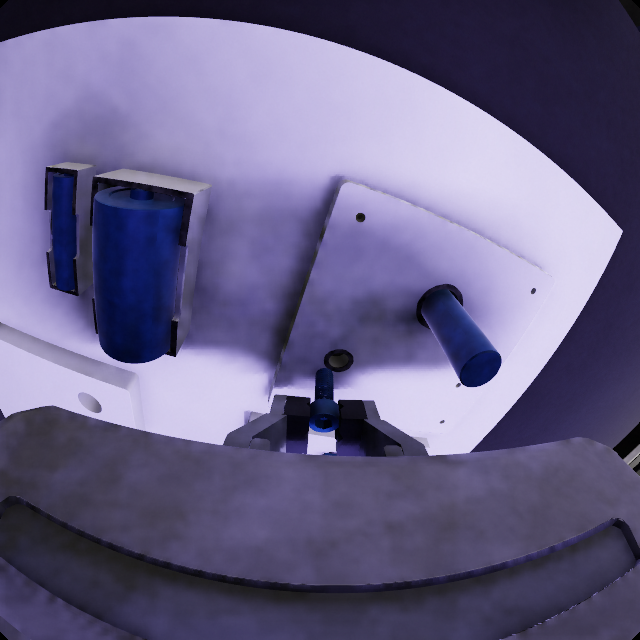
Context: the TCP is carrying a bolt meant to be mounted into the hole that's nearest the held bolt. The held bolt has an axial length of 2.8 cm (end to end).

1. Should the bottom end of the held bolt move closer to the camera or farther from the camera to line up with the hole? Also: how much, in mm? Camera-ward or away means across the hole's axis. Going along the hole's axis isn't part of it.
Closer, 6.5 mm

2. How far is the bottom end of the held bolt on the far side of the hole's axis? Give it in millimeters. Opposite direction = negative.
6.5

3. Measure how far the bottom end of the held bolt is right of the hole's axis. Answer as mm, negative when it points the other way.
-7.0

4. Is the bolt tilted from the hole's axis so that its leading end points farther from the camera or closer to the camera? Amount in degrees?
Closer, 1°

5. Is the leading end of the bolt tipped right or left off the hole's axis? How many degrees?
Right, 4°

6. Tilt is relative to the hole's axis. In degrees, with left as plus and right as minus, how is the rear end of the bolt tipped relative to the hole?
+4°

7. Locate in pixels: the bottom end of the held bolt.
(324, 374)

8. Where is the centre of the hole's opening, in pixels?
(338, 360)

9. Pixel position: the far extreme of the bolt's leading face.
(325, 380)

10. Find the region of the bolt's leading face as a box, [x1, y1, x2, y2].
[315, 367, 333, 380]

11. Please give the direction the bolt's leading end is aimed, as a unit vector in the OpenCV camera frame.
[0.02, -0.55, 0.84]

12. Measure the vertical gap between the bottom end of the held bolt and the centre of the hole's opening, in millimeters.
0.6 mm

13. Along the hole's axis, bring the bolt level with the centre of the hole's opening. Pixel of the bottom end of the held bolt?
(324, 373)

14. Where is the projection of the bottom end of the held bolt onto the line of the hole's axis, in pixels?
(338, 361)
